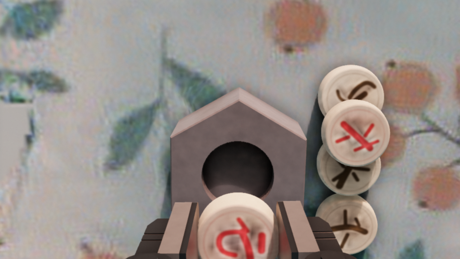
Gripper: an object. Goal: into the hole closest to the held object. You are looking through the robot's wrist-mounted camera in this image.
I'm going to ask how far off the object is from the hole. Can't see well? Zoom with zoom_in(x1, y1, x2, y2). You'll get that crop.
zoom_in(150, 59, 350, 259)
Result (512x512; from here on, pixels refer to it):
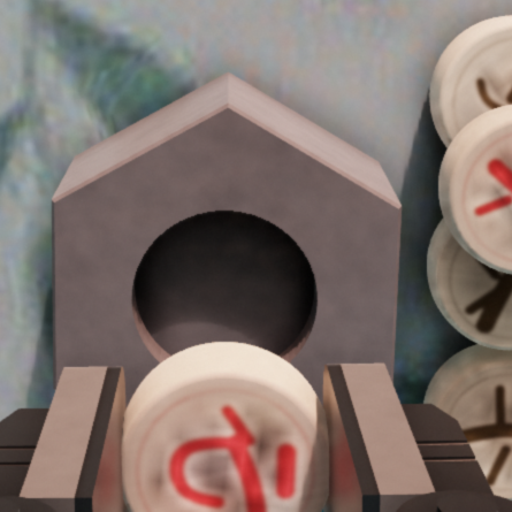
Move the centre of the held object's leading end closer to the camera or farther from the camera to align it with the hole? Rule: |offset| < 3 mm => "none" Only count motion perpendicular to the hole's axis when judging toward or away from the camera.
closer
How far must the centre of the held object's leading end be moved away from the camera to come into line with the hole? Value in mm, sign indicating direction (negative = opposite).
-7.2
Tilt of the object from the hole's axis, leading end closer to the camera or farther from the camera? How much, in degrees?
0°
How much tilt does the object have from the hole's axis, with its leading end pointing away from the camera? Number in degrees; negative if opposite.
0
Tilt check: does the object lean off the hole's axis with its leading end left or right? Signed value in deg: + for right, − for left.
0
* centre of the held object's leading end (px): [224, 435]
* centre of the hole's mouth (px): [224, 300]
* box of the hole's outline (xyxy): [131, 210, 317, 387]
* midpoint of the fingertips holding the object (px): [225, 468]
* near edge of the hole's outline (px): [225, 210]
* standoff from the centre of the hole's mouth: 30.1 mm
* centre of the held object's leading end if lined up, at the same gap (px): [223, 379]
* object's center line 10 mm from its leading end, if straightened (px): [224, 471]
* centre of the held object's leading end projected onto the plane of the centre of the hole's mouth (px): [225, 349]
